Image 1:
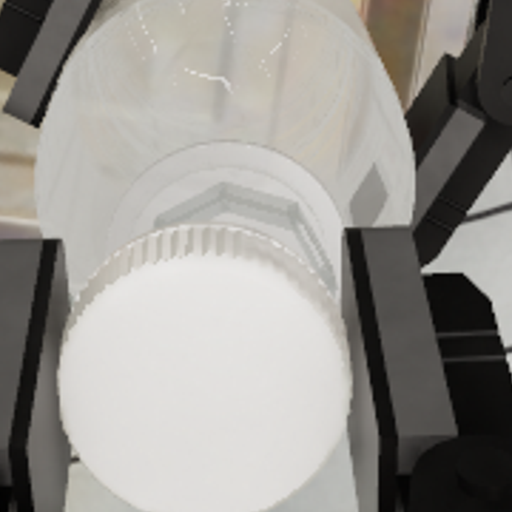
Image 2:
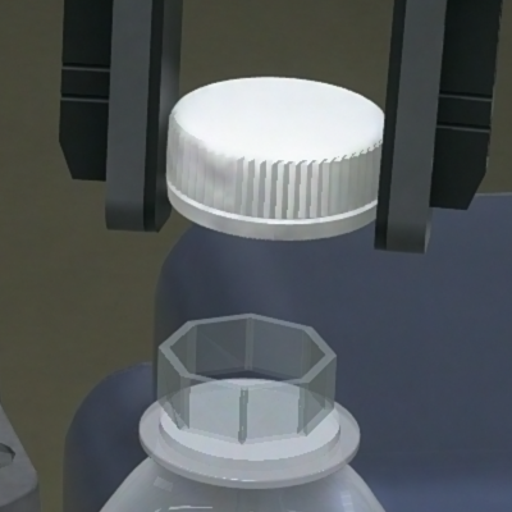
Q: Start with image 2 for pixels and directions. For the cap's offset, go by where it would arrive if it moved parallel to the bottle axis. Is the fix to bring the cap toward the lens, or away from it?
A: Away from the lens, 3.0 mm.

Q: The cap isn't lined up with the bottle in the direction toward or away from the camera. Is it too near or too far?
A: Too near

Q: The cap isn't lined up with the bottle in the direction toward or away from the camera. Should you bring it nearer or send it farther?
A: Farther

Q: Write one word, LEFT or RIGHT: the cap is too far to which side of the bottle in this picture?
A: RIGHT
